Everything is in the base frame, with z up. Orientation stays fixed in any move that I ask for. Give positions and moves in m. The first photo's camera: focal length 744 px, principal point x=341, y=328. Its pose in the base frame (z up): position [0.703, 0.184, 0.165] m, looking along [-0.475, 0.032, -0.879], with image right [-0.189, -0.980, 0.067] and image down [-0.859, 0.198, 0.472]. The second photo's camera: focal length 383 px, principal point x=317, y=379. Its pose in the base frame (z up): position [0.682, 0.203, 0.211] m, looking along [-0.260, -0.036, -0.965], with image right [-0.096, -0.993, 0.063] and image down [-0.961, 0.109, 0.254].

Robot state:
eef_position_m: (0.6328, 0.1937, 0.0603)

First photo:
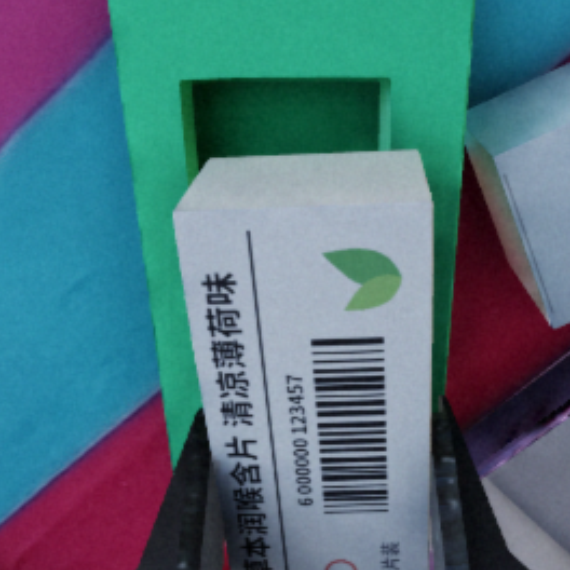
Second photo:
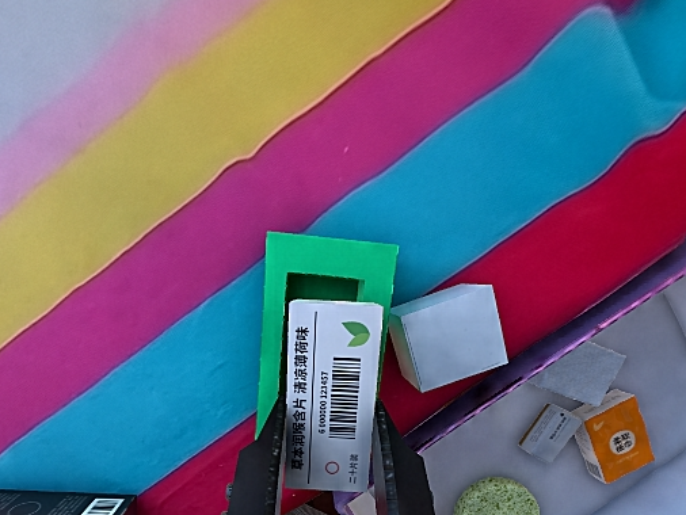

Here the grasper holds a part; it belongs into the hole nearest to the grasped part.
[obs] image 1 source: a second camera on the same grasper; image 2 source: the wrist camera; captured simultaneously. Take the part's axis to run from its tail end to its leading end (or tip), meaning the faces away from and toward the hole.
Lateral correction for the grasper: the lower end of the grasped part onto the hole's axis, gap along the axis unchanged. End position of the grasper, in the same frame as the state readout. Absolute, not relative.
(0.6431, 0.1975, 0.0603)
